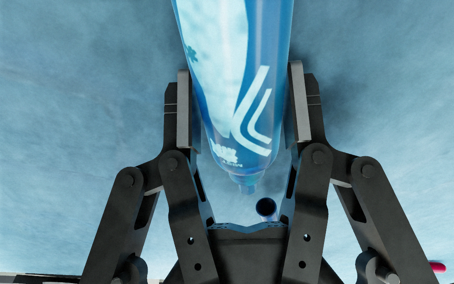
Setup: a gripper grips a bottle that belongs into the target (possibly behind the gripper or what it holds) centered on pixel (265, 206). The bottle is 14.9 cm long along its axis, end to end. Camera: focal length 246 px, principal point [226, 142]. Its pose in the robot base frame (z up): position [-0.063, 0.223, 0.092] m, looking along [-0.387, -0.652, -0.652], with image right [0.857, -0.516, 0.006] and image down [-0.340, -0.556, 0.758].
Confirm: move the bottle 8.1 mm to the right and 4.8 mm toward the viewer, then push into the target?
No. Tilt the bottle's back end 9° to the left and 3° away from the viewer, pivoting on its leading end. Then make that move, and slide it straight in.

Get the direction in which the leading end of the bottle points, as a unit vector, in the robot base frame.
[-0.42, -0.91, -0.02]

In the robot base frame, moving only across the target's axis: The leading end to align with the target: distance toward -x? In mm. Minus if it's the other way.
-8.7

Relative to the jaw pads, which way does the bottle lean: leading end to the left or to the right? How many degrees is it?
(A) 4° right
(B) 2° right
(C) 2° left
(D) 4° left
B

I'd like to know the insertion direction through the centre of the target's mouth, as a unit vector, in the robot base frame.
[-0.27, -0.96, 0.00]

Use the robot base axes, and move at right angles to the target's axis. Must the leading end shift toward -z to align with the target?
no

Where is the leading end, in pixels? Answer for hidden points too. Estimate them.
[247, 187]

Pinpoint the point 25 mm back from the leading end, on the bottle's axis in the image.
[246, 169]

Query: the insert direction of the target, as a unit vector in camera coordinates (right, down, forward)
[0.27, 0.63, 0.73]

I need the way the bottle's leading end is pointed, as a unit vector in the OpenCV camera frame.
[0.11, 0.63, 0.77]

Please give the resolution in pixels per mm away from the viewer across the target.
1.1

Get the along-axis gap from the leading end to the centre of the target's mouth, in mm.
30.9

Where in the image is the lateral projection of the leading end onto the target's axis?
[259, 188]

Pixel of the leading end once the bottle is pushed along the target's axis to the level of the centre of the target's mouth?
[255, 204]

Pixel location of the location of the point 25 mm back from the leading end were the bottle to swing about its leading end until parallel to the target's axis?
[240, 169]

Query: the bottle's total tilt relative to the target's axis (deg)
9
